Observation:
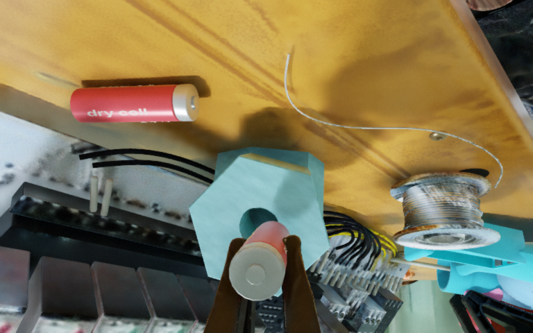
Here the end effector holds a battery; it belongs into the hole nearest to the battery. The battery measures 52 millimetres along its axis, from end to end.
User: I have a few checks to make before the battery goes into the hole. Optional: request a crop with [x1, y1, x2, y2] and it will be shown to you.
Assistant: [190, 183, 340, 333]
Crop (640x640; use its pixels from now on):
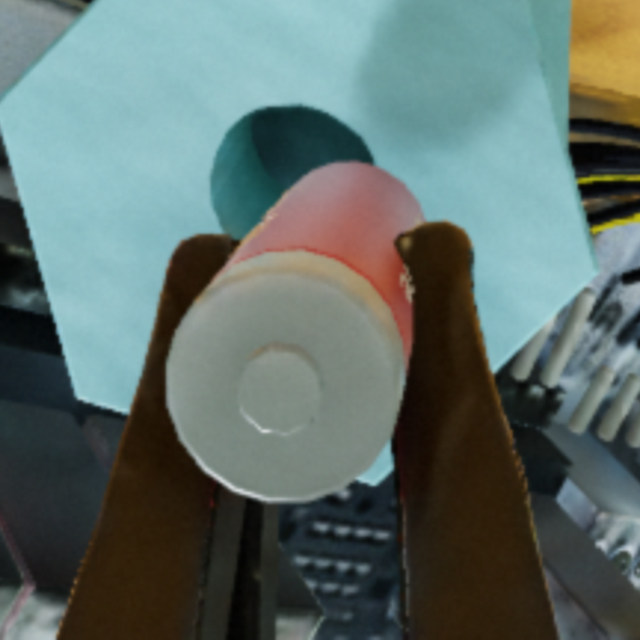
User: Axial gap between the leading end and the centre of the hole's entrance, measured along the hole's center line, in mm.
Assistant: Unclear when looking along the axis: roughly 0 to 10 mm. A look from the side would help.
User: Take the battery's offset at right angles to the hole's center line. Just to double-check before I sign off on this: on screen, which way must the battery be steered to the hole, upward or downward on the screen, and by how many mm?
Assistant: Upward, 3.4 mm
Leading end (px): (351, 237)
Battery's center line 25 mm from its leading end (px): (324, 295)
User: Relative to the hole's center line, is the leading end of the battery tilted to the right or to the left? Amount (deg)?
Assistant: 1 degree right
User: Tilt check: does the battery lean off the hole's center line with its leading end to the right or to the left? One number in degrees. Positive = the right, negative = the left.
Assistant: 1
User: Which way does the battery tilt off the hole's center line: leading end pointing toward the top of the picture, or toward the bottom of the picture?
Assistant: Down
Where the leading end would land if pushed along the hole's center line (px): (355, 223)
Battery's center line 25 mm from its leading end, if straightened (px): (330, 323)
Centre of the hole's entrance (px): (292, 187)
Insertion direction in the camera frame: [0.08, -0.06, 1.00]
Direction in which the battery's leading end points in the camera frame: [0.10, 0.02, 0.99]
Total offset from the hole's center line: 6.9 mm
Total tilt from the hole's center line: 5 degrees
